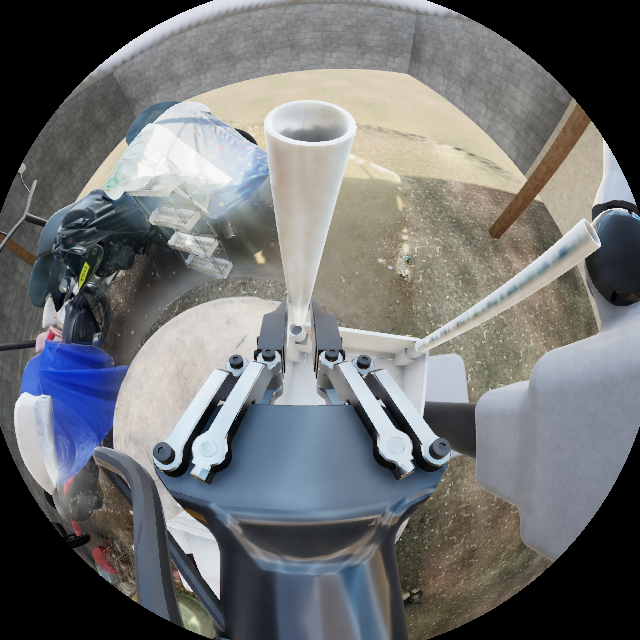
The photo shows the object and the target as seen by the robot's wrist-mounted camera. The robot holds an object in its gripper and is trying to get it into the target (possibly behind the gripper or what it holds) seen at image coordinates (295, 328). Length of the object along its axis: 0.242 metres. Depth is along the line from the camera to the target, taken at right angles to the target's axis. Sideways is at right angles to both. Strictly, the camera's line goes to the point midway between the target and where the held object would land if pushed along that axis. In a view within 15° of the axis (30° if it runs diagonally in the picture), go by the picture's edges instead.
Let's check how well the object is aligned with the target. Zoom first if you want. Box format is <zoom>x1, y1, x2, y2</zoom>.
<zoom>260, 270, 360, 370</zoom>
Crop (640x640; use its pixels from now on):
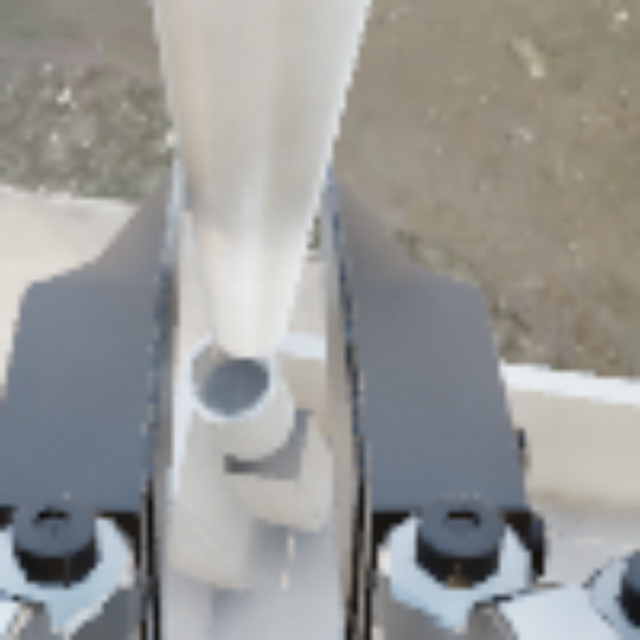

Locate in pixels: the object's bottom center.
(247, 319)

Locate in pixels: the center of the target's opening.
(229, 375)

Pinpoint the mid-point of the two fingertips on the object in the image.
(253, 166)

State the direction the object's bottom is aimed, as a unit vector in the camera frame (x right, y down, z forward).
[-0.09, 0.12, 0.99]

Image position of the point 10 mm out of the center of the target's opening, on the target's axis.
(222, 360)

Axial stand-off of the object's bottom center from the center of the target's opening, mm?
Hard to tell from this far: roughly 0 to 26 mm. A closer look would help.

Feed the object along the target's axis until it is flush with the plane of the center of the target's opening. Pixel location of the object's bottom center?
(253, 333)

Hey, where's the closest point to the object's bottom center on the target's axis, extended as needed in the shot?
(222, 362)

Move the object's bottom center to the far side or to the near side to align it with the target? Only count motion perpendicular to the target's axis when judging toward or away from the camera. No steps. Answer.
Near side

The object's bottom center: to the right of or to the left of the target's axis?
Right

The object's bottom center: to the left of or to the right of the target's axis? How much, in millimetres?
7.2 mm right

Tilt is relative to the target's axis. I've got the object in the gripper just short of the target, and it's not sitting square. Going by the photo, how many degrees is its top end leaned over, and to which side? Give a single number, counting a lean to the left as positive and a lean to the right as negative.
-2°

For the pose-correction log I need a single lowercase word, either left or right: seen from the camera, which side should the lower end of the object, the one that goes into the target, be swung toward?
right

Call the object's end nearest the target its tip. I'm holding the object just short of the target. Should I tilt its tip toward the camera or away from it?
Toward the camera.

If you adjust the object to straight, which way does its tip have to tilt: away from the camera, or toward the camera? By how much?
Toward the camera, 12 degrees
